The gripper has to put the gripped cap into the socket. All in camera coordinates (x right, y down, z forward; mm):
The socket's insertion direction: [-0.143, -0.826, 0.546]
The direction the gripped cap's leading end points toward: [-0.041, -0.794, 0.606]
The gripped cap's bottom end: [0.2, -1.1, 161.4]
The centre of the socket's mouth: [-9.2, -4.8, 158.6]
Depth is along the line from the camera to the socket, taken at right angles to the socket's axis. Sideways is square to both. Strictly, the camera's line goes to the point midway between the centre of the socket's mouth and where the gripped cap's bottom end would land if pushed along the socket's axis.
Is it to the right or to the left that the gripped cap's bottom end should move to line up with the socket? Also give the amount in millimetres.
Left, 9 mm

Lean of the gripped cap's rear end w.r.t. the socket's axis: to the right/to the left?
Left

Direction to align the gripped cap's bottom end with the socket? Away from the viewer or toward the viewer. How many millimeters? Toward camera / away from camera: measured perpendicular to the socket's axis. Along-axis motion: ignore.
Toward, 5 mm

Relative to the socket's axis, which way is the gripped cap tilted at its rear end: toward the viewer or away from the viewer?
Toward
